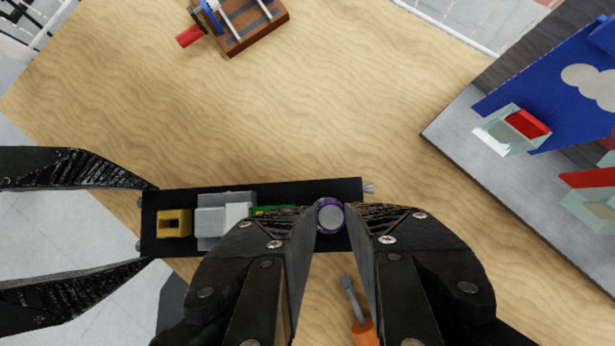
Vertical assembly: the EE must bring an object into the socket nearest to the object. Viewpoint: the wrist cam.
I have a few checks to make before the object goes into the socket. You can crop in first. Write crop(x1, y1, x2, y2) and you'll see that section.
crop(280, 160, 380, 260)
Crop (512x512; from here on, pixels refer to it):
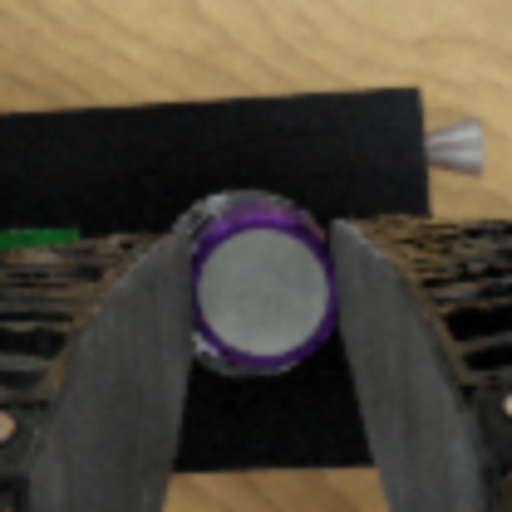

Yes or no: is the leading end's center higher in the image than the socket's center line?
Yes

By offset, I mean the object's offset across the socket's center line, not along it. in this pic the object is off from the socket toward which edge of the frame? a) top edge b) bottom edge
a

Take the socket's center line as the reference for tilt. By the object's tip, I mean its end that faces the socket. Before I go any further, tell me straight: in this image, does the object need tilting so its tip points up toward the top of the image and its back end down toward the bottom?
No

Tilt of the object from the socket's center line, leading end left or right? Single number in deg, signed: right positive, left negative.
0

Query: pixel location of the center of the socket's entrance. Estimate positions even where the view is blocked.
(246, 283)

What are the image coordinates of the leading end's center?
(262, 272)

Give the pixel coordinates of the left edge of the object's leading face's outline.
(188, 272)

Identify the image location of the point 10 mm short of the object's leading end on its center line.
(262, 292)

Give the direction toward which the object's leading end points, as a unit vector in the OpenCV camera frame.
[0.10, -0.06, 0.99]

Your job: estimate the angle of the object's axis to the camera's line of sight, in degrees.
13°

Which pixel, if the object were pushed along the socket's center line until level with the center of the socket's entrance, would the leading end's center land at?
(262, 271)
